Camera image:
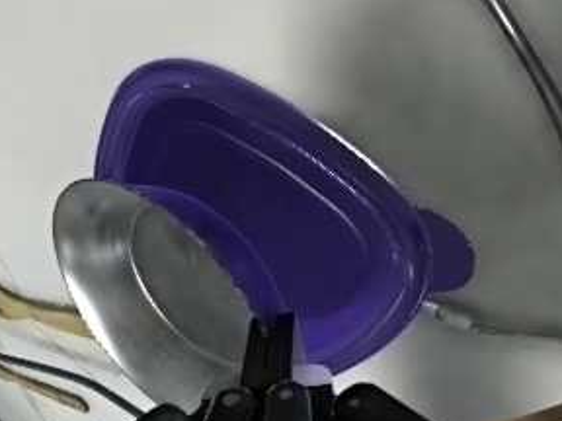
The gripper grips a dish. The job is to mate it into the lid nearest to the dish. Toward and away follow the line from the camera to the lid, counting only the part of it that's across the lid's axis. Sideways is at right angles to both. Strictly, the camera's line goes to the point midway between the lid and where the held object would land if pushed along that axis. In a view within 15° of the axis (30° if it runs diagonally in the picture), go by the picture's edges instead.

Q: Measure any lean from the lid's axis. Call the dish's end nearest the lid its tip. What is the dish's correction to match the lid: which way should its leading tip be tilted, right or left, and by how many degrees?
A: Left, 11 degrees
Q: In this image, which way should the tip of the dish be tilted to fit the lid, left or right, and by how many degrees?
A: Left, 11 degrees
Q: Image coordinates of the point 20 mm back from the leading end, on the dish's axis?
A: x=169, y=313
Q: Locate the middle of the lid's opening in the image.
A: x=226, y=257
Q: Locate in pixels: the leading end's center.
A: x=201, y=288
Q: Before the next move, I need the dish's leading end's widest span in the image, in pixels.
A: 221
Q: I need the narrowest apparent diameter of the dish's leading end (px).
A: 116
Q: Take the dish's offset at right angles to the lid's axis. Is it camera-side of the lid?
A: Yes.
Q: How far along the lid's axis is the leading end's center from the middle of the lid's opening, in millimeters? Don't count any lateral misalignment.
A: 26.1 mm
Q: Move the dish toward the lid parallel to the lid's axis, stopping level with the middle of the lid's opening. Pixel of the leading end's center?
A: x=231, y=250
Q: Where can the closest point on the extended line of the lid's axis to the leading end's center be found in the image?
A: x=197, y=294
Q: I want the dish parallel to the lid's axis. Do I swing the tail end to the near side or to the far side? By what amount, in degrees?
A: 0°
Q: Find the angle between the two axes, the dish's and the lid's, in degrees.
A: 11
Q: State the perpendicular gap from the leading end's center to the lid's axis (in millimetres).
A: 6.4
